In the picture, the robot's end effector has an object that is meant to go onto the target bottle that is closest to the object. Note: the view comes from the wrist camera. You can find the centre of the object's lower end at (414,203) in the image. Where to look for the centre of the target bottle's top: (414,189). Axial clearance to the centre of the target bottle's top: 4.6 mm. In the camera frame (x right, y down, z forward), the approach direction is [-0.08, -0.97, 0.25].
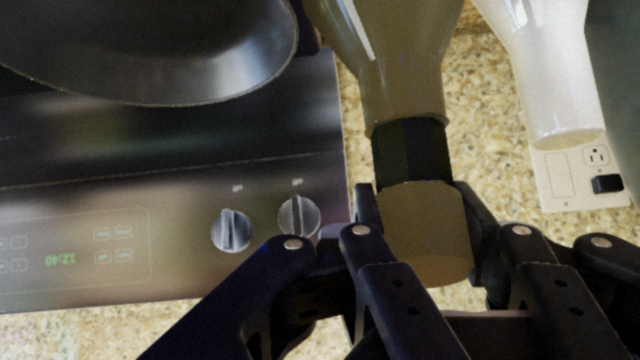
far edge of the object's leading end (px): (417,222)
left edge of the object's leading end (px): (369,208)
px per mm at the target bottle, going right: 2.9
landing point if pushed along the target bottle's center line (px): (412,190)
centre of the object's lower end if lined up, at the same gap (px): (416,202)
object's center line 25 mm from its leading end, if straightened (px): (424,276)
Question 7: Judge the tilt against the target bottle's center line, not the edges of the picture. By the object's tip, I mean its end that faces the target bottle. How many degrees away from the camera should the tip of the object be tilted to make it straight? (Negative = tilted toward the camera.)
-18°
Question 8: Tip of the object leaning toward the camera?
No
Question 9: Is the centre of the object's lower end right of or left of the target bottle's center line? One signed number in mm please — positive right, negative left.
-0.5
